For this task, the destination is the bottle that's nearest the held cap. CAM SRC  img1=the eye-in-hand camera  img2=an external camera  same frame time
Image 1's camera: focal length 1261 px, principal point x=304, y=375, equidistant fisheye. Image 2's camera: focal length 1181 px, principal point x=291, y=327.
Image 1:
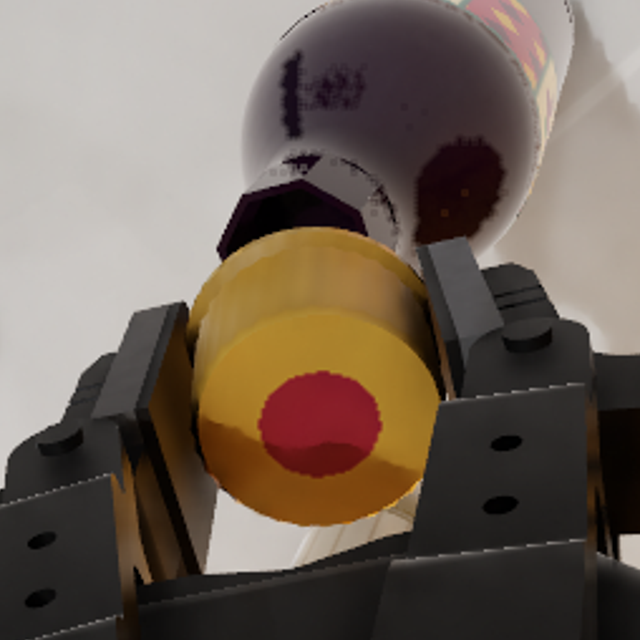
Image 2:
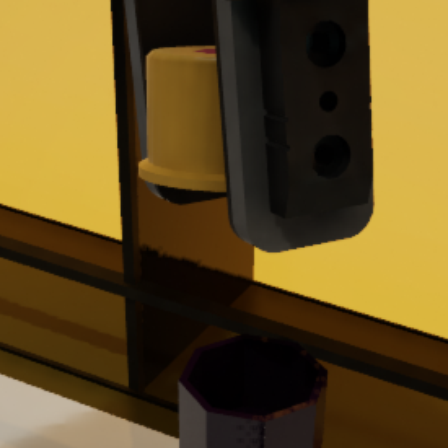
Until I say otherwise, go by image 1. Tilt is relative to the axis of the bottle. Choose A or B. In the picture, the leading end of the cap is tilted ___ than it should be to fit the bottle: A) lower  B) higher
B

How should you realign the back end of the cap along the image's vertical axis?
Tilt it up

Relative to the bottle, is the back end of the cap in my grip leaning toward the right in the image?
Yes

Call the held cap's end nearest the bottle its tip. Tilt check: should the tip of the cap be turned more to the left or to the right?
right
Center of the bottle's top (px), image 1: x=296, y=260
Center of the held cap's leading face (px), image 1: x=313, y=346
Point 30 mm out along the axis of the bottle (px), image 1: x=236, y=334
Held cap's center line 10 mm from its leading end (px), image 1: x=316, y=383
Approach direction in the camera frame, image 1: [0.26, -0.41, 0.87]
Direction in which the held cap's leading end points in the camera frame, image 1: [-0.03, -0.47, 0.88]
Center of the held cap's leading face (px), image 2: x=238, y=174
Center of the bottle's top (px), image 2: x=254, y=374
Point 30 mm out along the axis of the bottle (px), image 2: x=258, y=224
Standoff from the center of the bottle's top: 33.3 mm
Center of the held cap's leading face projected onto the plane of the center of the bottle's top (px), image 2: x=235, y=338
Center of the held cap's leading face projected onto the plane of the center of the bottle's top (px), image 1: x=369, y=260

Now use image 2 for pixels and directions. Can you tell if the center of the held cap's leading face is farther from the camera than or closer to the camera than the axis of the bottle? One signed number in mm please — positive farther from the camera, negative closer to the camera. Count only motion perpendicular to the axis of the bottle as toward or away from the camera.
11.0

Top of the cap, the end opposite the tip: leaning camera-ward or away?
Away

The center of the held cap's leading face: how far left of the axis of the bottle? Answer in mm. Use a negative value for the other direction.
3.4

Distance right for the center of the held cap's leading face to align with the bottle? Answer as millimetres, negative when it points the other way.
3.4
